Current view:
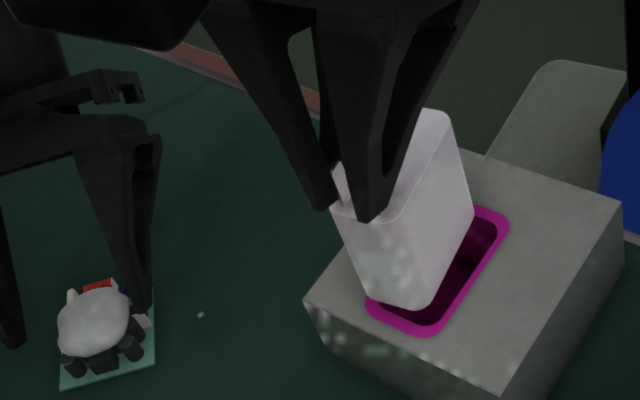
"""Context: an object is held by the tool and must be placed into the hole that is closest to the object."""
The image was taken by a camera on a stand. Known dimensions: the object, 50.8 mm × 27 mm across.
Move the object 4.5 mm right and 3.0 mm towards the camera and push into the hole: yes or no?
No. Roll the object 8 deg clockwise, as seen from its rear end. Then make that move, and guide it straight in.
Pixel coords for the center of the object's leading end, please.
(420, 250)
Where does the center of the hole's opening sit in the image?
(437, 264)
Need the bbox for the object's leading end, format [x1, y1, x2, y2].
[359, 192, 480, 315]
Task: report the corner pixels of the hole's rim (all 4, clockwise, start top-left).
(442, 203), (504, 226), (432, 331), (369, 302)
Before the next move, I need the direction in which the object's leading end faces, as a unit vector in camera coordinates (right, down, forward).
[0.28, 0.63, 0.73]
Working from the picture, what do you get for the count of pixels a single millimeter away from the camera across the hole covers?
2.1
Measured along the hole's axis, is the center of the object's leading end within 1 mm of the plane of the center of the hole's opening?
No
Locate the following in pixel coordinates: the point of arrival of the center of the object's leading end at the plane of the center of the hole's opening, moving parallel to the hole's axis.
(424, 261)
